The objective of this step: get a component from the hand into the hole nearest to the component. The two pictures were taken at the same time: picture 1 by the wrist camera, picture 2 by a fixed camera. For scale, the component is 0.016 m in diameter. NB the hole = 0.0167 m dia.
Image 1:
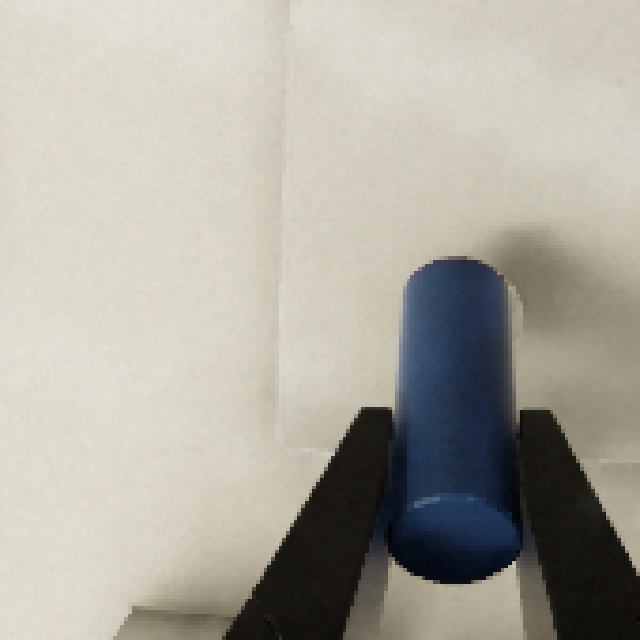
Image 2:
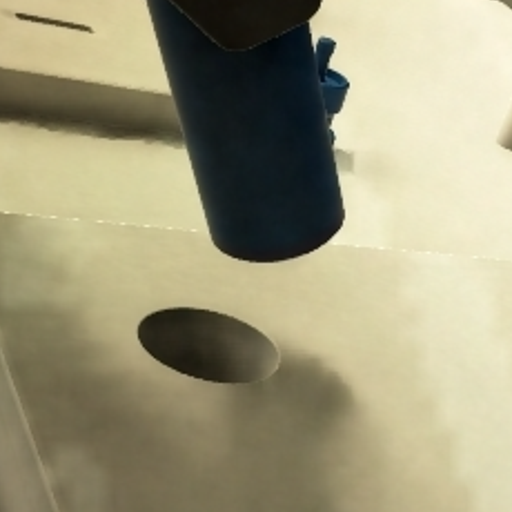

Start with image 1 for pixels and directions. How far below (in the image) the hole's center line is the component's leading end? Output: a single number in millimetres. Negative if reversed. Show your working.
Leading end at (456, 299), hole at (470, 315)
Gap along the axis ≈ 15.8 mm
Pushed straight in, it lands at (456, 284)
Its miss has a component of 31.8 px up in the image
Scale that way ≈ 6.08 px/mm
Offset = 31.8 / 6.08 = 5.2 mm
=> -5.2
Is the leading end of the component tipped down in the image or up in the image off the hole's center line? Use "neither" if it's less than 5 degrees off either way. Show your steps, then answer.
Leading end at (456, 299)
30 mm back along its center line: (455, 435)
If it were straight, that would be at (455, 335)
The difference has a component of 105.9 px down in the image
At about 7.61 px/mm, that's 105.9 / 7.61 = 13.9 mm
Its rear end leans asin(13.9 / 30) = 28° that way, so its leading end points up in the image
=> Up
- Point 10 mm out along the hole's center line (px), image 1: (470, 326)
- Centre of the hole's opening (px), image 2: (210, 343)
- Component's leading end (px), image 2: (278, 225)
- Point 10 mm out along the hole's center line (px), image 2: (231, 273)
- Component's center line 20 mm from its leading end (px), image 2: (245, 79)
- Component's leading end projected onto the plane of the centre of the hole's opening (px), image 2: (244, 334)
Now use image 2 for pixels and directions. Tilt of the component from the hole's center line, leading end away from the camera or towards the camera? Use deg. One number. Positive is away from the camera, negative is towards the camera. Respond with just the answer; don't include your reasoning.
+14
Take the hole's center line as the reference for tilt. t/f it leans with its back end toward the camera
true
